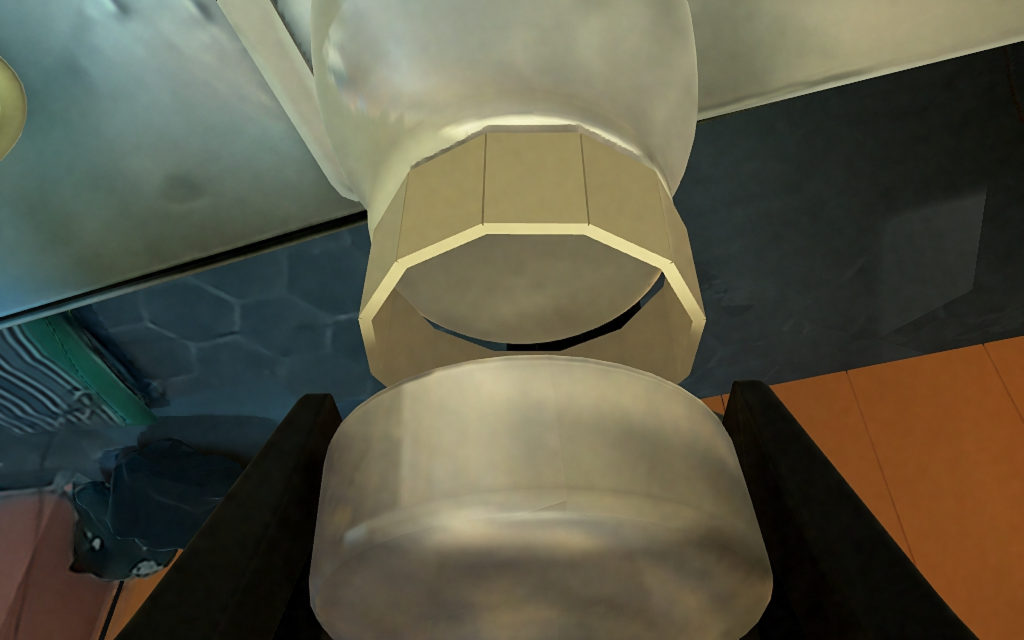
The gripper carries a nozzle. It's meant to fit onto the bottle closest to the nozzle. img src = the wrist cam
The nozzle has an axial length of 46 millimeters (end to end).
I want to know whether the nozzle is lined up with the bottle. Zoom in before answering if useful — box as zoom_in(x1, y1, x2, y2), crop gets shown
zoom_in(300, 10, 930, 640)
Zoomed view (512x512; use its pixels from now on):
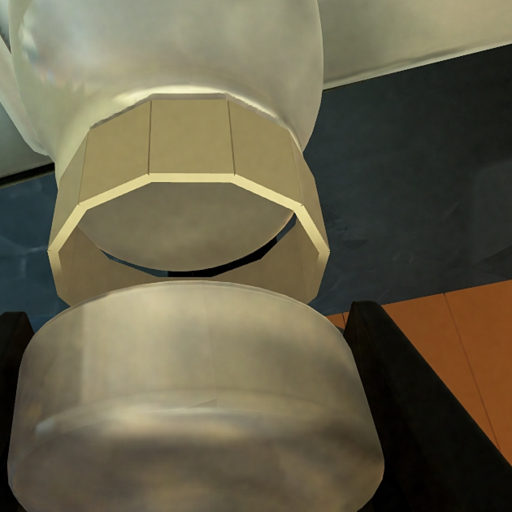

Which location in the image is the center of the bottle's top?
[188, 274]

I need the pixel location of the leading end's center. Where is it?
[185, 373]

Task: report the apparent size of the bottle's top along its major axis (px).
278 px

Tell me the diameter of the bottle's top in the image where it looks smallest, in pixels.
175 px

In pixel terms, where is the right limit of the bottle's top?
[327, 272]

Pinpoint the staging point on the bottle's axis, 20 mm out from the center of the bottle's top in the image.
[190, 405]

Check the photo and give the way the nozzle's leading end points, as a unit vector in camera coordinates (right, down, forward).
[0.02, -0.75, 0.66]

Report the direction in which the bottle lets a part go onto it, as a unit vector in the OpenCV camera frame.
[0.00, -0.76, 0.65]

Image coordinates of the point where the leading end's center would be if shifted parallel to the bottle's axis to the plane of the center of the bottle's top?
[184, 301]

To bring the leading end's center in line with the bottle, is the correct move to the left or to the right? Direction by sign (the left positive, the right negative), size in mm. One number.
-1

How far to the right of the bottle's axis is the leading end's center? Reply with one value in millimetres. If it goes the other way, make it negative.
-1

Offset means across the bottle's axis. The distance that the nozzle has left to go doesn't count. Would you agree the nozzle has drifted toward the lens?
No

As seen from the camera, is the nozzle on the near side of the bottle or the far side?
far

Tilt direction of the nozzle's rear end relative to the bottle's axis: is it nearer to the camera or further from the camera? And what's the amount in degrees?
nearer, 1°

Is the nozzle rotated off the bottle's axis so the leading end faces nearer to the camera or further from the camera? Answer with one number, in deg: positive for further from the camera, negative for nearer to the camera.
1

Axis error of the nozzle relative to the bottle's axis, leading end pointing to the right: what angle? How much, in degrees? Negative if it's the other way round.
1

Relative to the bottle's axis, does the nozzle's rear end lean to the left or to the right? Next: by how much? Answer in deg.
left, 1°

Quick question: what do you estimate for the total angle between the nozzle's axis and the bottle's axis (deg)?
1°
